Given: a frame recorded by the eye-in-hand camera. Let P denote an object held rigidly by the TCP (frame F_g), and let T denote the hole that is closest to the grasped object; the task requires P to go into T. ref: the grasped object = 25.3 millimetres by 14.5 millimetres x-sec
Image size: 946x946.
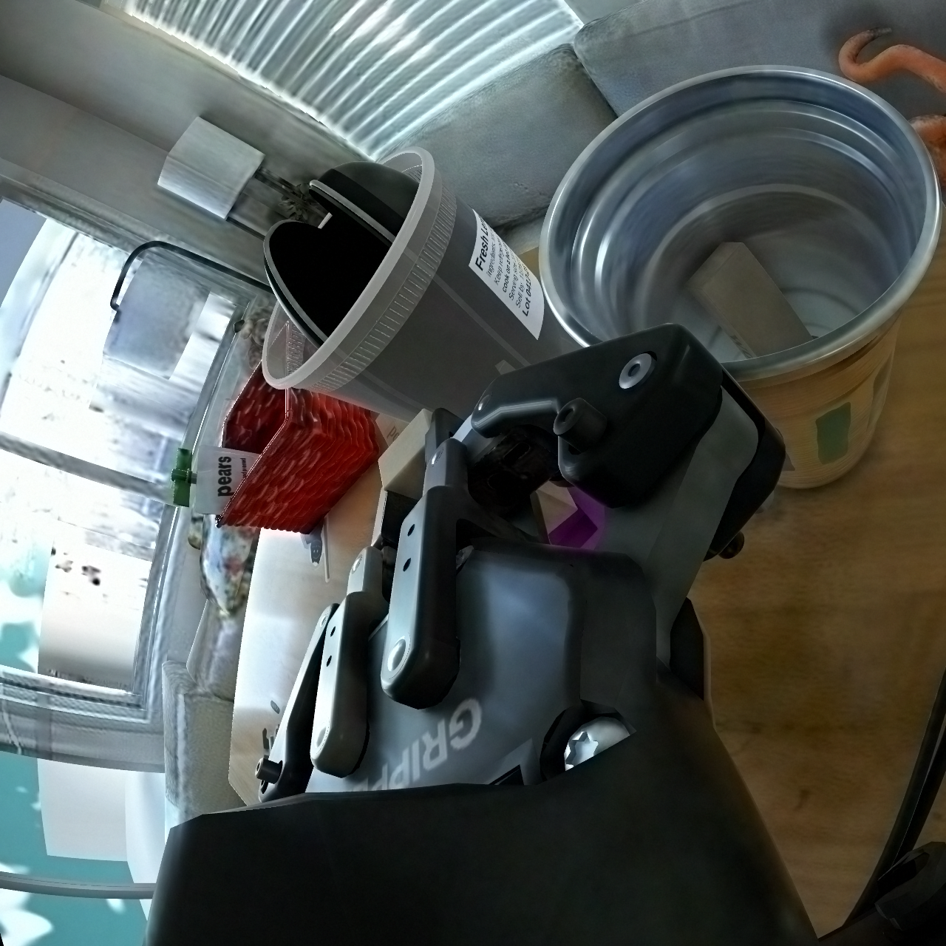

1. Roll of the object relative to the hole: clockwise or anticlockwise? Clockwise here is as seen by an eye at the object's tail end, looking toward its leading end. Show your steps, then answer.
Across its leading end, its midline runs from [527, 533] to [571, 496]
Matched to the hole, that would run from [529, 536] to [569, 492]
So it's rolled about 10° clockwise
Answer: Clockwise
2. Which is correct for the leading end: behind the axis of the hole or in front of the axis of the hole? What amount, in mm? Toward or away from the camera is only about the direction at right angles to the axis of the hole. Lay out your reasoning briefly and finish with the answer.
Leading end at [549, 515], hole at [564, 538]
Gap along the axis ≈ 6.9 mm
Pushed straight in, it lands at [558, 518]
Its miss has a component of 13.2 px away from the viewer
Scale that way ≈ 1.94 px/mm
Offset = 13.2 / 1.94 = 6.8 mm
Answer: Behind, 6.8 mm
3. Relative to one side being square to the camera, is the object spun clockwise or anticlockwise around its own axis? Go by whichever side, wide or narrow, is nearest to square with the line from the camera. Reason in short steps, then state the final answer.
Across its leading end, its midline runs from [527, 533] to [571, 496]
Square to the camera, that would run from [536, 543] to [561, 487]
So it's rolled about 33° clockwise
Answer: Clockwise
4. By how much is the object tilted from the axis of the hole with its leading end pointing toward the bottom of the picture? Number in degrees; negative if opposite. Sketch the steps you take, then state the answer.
Leading end at [549, 515]
50 mm back along its center line: [462, 476]
If it were straight, that would be at [467, 481]
The difference has a component of 4.0 px toward the top of the picture
At about 2.94 px/mm, that's 4.0 / 2.94 = 1.4 mm
Its tail end leans asin(1.4 / 50) = 2° that way, so its leading end points toward the bottom of the picture
Answer: 2
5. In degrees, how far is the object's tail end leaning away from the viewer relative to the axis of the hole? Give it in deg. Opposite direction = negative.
4
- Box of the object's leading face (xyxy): [522, 483, 578, 546]
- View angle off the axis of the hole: 34°
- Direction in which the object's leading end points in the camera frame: [0.71, 0.33, 0.63]
